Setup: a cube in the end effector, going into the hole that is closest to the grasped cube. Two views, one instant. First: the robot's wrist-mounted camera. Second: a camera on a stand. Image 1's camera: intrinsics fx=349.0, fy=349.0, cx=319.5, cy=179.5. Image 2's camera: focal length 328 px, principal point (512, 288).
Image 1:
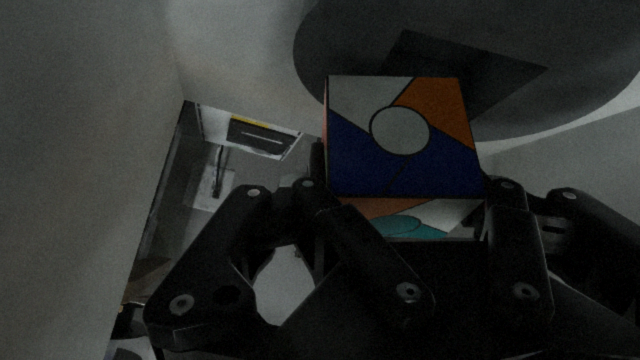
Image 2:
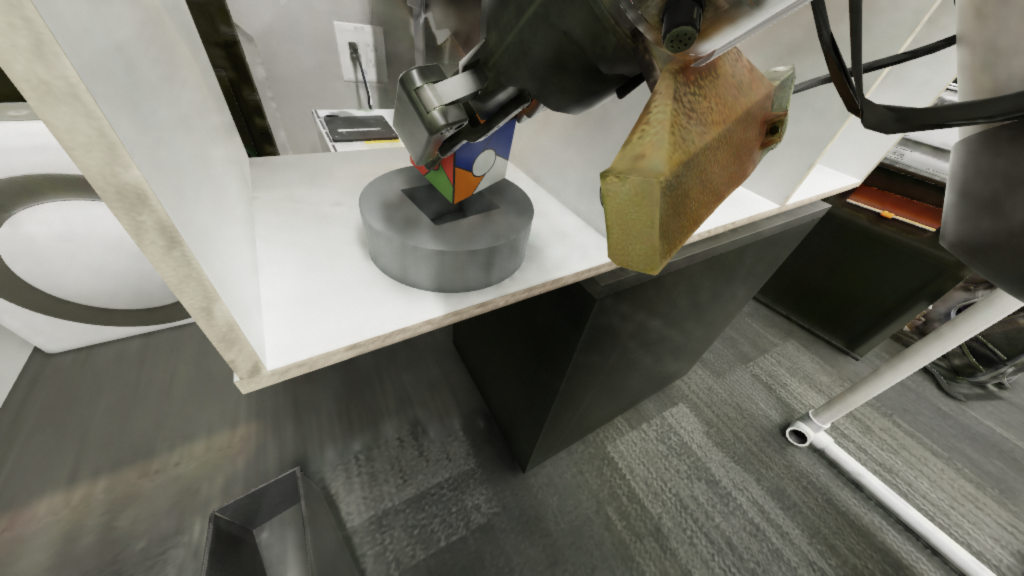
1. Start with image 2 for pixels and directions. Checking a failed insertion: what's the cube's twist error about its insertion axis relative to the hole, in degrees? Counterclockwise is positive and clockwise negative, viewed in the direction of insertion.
8°
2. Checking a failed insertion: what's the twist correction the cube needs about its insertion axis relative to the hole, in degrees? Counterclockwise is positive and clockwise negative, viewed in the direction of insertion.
-8°
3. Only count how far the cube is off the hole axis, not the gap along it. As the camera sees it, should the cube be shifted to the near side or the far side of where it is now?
the near side
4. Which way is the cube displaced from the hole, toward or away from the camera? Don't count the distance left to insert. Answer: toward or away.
away
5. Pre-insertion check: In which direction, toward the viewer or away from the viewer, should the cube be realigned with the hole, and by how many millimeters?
Toward the viewer, 28.3 mm
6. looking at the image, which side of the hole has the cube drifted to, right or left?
right
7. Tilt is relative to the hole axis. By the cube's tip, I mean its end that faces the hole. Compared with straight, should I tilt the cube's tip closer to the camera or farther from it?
Closer to the camera.
